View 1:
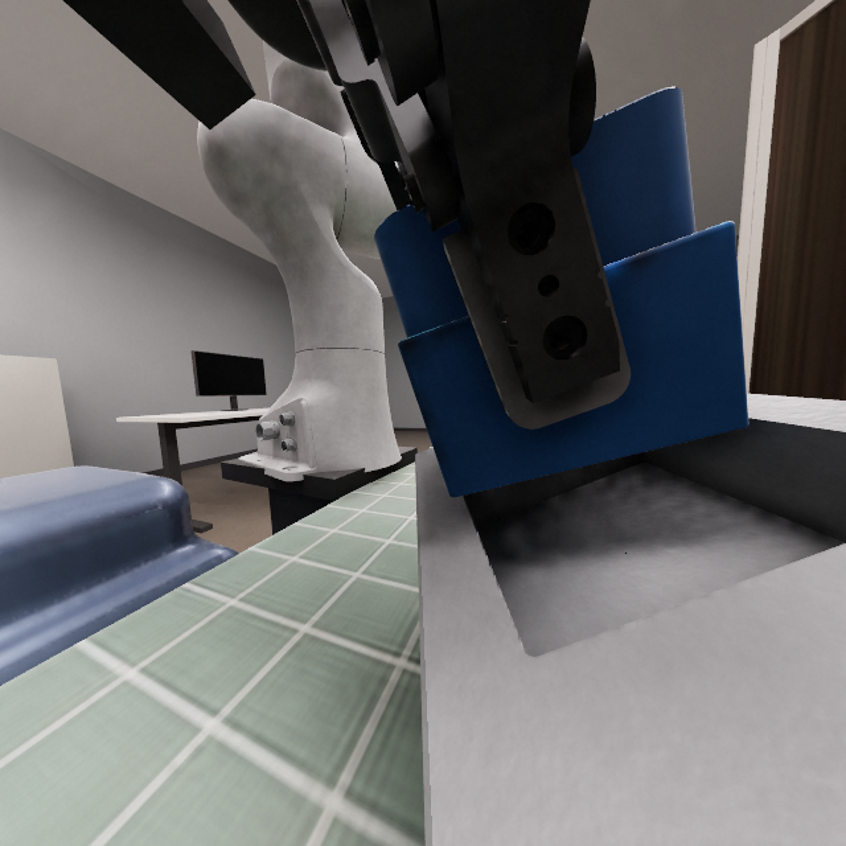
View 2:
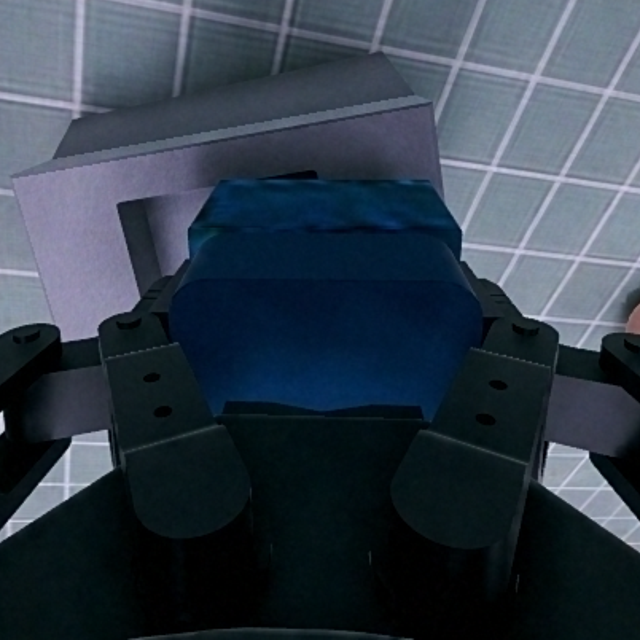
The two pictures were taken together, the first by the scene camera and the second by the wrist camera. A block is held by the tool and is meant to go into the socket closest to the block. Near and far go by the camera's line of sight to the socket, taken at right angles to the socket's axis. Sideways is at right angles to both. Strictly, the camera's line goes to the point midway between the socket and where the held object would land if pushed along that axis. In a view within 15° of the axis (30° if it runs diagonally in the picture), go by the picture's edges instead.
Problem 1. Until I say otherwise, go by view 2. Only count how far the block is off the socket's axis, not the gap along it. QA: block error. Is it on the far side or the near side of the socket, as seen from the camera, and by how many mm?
Near side, 8.5 mm

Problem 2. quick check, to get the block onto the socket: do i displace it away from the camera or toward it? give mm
away from the camera, 8.5 mm

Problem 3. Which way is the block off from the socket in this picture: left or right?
right

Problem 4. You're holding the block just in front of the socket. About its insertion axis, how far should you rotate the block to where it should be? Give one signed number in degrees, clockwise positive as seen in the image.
-9.5°

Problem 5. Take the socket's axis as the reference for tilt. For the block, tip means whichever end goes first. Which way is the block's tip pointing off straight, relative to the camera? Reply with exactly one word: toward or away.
toward

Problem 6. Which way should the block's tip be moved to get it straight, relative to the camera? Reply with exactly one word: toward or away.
away
